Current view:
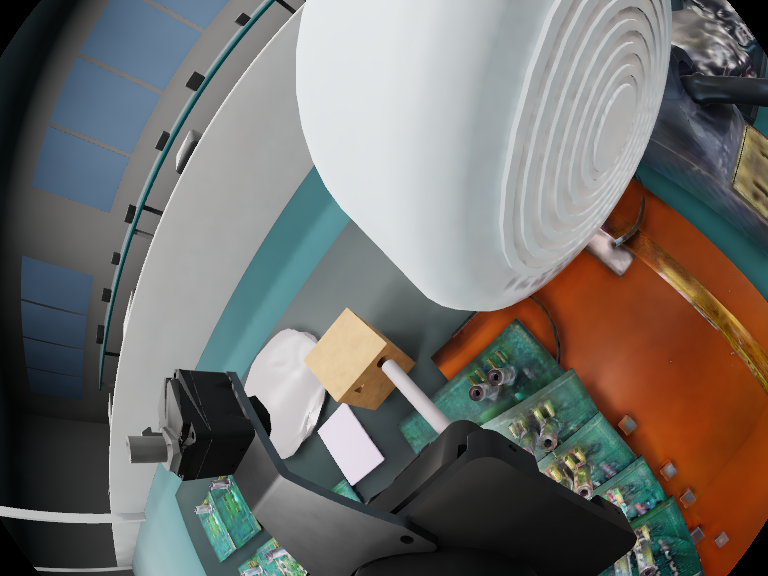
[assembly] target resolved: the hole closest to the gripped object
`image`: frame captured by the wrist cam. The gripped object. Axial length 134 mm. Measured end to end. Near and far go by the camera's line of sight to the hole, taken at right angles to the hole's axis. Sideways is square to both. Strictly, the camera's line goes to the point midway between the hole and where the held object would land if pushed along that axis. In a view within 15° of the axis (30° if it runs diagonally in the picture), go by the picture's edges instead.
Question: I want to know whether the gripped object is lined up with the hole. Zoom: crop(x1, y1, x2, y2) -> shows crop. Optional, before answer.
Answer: crop(340, 320, 440, 420)
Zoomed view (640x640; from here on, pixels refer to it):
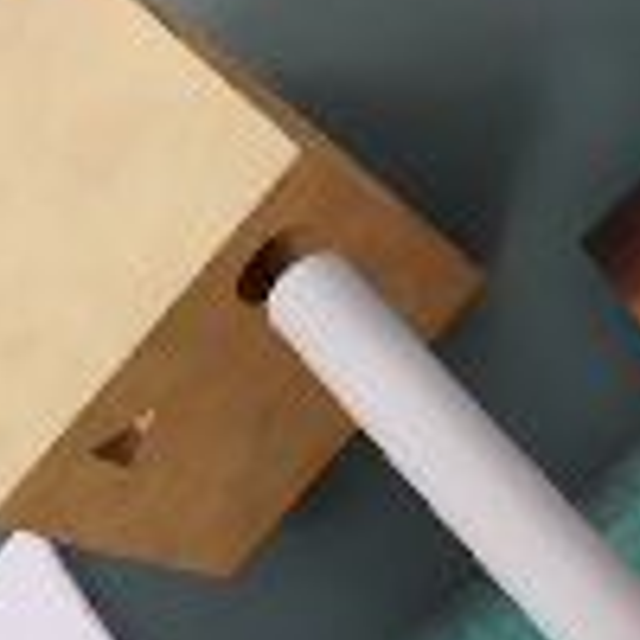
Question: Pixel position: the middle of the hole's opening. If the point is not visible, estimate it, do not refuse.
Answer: (277, 265)
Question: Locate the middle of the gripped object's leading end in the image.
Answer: (303, 284)
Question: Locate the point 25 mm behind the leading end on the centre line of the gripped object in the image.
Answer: (450, 449)
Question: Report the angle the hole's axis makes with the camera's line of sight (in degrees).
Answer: 62
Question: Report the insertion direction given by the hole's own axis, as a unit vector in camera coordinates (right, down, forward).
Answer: [-0.64, -0.47, 0.60]
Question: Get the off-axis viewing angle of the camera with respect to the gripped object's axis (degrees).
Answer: 60
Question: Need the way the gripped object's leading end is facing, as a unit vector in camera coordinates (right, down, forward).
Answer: [-0.56, -0.51, 0.64]
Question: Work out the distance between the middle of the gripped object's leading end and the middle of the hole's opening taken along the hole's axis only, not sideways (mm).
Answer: 8.3
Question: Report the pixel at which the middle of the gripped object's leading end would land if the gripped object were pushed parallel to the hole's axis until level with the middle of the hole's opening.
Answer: (252, 237)
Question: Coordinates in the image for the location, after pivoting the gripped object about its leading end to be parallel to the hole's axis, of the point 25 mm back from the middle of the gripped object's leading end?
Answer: (469, 436)
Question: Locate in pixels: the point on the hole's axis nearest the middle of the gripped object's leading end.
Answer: (327, 311)
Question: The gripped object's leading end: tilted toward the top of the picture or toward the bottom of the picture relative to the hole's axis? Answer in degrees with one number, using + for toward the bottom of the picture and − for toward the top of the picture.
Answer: -5
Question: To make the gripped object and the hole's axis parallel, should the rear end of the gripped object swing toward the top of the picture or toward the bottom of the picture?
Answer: up
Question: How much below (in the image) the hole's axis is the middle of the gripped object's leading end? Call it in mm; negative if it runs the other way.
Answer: -0.4
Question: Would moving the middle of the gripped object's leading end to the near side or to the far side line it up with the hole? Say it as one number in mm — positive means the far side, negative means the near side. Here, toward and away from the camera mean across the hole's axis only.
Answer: 8.3
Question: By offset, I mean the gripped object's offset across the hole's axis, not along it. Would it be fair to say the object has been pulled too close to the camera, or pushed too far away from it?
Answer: pulled
